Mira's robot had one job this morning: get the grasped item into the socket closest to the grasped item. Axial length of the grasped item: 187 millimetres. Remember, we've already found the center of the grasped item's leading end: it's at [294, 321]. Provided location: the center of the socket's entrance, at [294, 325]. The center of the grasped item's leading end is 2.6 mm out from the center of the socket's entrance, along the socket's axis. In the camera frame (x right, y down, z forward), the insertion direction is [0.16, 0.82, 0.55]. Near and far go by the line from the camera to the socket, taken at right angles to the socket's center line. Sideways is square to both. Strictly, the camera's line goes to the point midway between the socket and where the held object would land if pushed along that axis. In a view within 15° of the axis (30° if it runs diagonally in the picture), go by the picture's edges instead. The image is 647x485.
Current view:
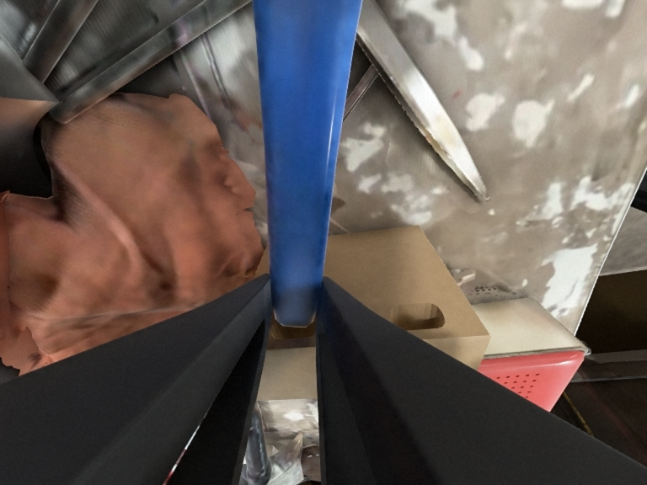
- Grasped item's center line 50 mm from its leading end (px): [299, 211]
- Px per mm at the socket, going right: 2.7
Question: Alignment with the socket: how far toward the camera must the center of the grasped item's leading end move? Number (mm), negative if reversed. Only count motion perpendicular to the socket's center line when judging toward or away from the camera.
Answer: -0.4
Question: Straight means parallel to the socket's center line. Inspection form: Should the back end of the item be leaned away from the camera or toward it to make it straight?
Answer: The back end should be leaned 13° away from the camera.
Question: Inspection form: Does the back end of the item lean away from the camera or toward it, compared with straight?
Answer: The back end leans 13° toward the camera.
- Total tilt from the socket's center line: 17 degrees
